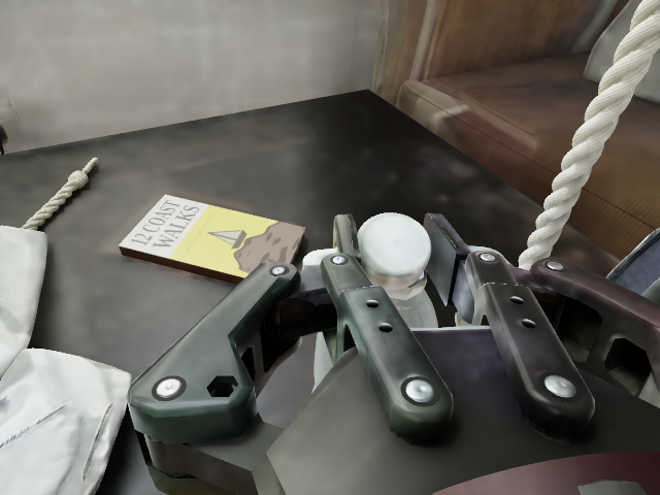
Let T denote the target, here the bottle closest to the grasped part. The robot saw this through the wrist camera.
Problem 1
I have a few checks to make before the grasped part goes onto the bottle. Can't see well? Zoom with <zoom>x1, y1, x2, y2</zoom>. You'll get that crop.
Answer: <zoom>320, 180, 480, 340</zoom>
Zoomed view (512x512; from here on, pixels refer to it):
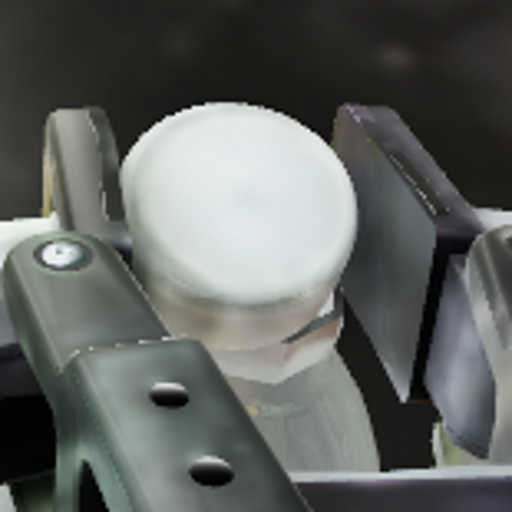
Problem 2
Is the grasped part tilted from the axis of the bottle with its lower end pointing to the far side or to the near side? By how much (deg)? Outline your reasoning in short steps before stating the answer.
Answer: If it were straight, the grasped part would be seen about 46° from end-on
It's seen about 31° from end-on
Its tail end leans 46 - 31 = 15° to the near side, so its lower end points to the far side
Final answer: 15 degrees to the far side
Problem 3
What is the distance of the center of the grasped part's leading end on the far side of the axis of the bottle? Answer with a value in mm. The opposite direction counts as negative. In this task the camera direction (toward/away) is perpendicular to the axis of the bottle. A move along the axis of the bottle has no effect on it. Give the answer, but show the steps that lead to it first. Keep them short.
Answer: Lower end at (223, 246), bottle at (258, 271)
Gap along the axis ≈ 4.6 mm
Pushed straight on, it lands at (216, 270)
Its miss has a component of 11.0 px to the near side
Scale that way ≈ 5.38 px/mm
Offset = 11.0 / 5.38 = 2.0 mm
Final answer: -2.0
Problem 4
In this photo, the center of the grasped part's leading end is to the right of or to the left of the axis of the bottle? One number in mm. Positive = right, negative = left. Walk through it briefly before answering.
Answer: Lower end at (223, 246), bottle at (258, 271)
Gap along the axis ≈ 4.6 mm
Pushed straight on, it lands at (216, 270)
Its miss has a component of 40.4 px left
Scale that way ≈ 7.74 px/mm
Offset = 40.4 / 7.74 = 5.2 mm
Final answer: -5.2
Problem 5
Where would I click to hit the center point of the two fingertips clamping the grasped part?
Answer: (215, 174)
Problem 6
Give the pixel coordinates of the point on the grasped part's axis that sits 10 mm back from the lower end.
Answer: (235, 205)
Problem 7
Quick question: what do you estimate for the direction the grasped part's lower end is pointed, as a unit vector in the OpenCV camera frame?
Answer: [-0.02, 0.51, 0.86]
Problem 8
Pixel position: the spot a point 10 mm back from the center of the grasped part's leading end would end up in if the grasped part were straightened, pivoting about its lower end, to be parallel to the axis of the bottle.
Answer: (239, 189)
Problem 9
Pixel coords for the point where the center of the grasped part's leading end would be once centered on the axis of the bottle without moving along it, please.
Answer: (266, 247)
